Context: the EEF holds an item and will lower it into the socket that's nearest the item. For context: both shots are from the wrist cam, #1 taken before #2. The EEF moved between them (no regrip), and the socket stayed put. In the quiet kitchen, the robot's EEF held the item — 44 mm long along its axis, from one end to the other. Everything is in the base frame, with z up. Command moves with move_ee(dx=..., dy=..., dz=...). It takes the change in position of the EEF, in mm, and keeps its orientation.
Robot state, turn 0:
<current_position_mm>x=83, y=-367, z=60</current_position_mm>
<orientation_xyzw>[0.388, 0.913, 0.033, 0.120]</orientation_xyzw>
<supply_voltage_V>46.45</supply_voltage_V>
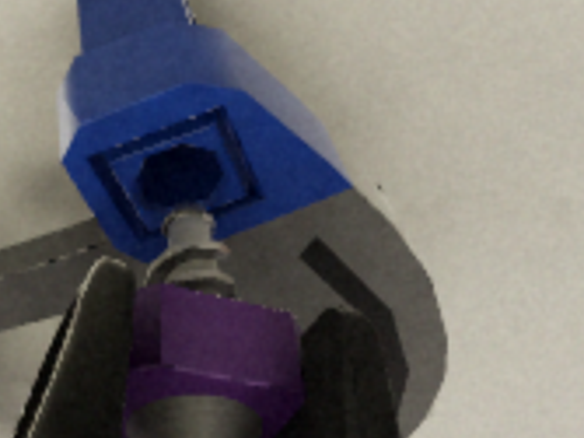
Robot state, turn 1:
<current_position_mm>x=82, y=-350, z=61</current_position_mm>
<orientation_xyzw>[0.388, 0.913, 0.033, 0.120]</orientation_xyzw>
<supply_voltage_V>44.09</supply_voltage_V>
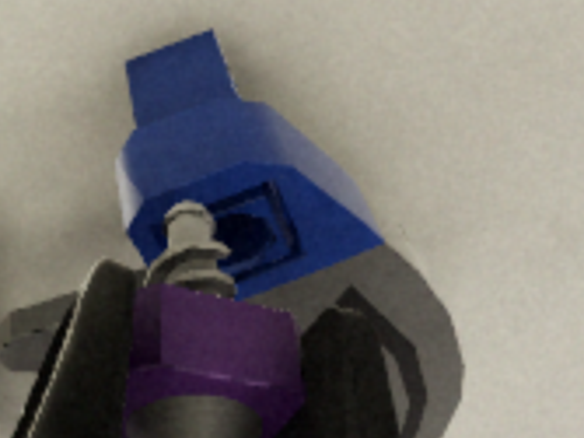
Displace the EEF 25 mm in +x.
move_ee(dx=25, dy=0, dz=0)
